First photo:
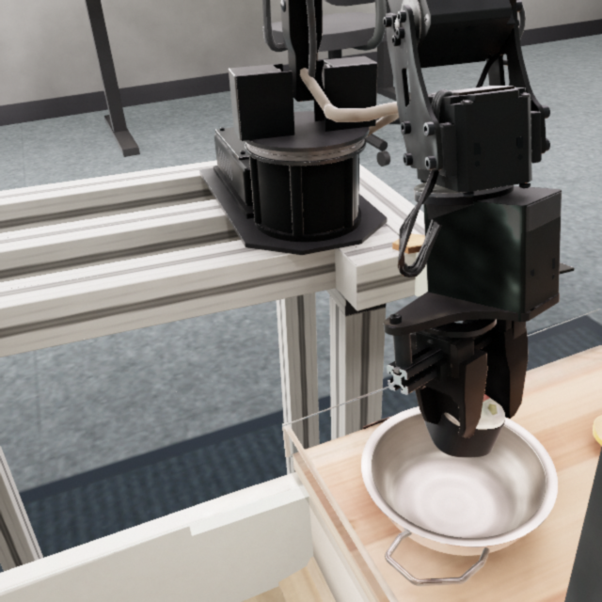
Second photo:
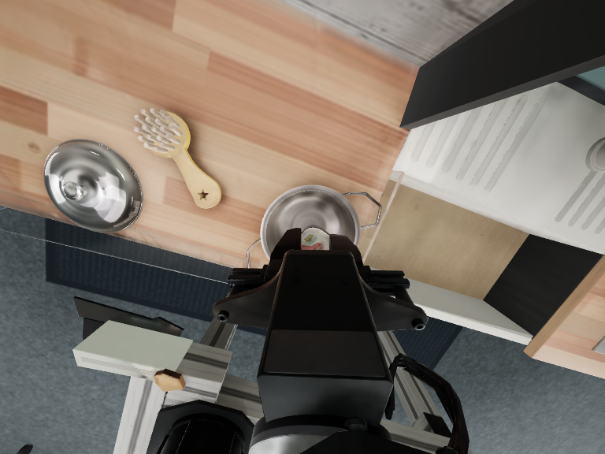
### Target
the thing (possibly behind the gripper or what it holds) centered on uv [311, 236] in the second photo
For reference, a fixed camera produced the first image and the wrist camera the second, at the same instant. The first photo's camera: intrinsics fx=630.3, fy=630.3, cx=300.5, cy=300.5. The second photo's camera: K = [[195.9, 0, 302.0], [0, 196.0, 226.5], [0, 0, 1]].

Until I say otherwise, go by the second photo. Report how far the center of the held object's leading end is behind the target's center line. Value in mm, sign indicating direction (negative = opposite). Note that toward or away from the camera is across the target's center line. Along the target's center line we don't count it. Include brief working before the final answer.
The second photo: leading end at (313, 245), target at (311, 236)
The first photo: leading end at (457, 432), target at (455, 466)
Let g be the gap along the axis, d the offset away from the second photo's camera, and s the offset to the right in the second photo
s ≈ 0.4 mm
In the second photo it looks 8.1 mm out along the axis: 0.34 g + 0.94 d = 8.1
In the first photo it looks 15.9 mm out along the axis: 0.7 g + 0.25 d - 0.66 s = 15.9
Solving: g = 23.0 mm, d = 0.3 mm
Answer: 0.3
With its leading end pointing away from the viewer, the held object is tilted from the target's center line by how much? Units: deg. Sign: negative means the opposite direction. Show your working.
Leading end at (313, 245)
10 mm back along its center line: (313, 248)
If it were straight, that would be at (314, 250)
The difference has a component of 2.4 px toward the viewer
At about 1.17 px/mm, that's 2.4 / 1.17 = 2.1 mm
Its rear end leans asin(2.1 / 10) = 12° that way, so its leading end points away from the viewer
Answer: 12
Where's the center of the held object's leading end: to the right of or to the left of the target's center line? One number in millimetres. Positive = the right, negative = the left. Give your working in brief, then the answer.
Leading end at (313, 245), target at (311, 236)
Gap along the axis ≈ 23.0 mm
Pushed straight in, it lands at (311, 236)
Its miss has a component of 0.5 px to the right
Scale that way ≈ 1.05 px/mm
Offset = 0.5 / 1.05 = 0.5 mm
Answer: 0.5
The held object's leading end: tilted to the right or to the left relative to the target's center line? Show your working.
Leading end at (313, 245)
10 mm back along its center line: (313, 248)
If it were straight, that would be at (314, 250)
The difference has a component of 0.4 px to the left
At about 1.27 px/mm, that's 0.4 / 1.27 = 0.3 mm
Its rear end leans asin(0.3 / 10) = 2° that way, so its leading end points to the right
Answer: right
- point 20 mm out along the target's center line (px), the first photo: (458, 436)
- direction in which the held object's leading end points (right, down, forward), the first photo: [-0.12, 0.80, 0.59]
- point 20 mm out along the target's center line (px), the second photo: (312, 244)
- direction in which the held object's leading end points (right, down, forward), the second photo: [0.05, -0.10, 0.99]
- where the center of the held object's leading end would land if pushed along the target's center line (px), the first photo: (454, 466)
